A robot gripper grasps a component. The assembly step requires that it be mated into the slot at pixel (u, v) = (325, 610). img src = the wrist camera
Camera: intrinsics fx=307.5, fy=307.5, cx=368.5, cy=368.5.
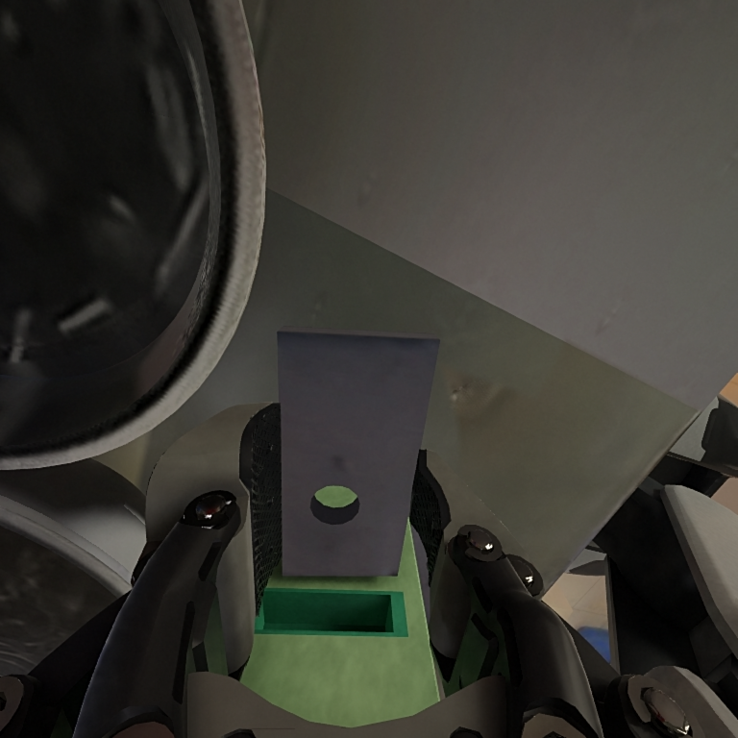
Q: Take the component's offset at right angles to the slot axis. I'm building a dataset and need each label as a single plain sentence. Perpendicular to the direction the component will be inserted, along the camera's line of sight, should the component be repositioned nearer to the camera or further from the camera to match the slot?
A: It should be repositioned nearer to the camera.
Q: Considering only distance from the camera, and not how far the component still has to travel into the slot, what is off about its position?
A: It is too far from the camera
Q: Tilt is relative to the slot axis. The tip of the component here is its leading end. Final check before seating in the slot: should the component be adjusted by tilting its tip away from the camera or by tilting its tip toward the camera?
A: It should be adjusted by tilting its tip 3.3° away from the camera.
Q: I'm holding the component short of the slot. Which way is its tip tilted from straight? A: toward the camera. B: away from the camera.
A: A
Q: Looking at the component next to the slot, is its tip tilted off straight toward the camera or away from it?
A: Its tip is tilted off toward the camera.
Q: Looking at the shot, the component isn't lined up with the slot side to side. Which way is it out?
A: Right
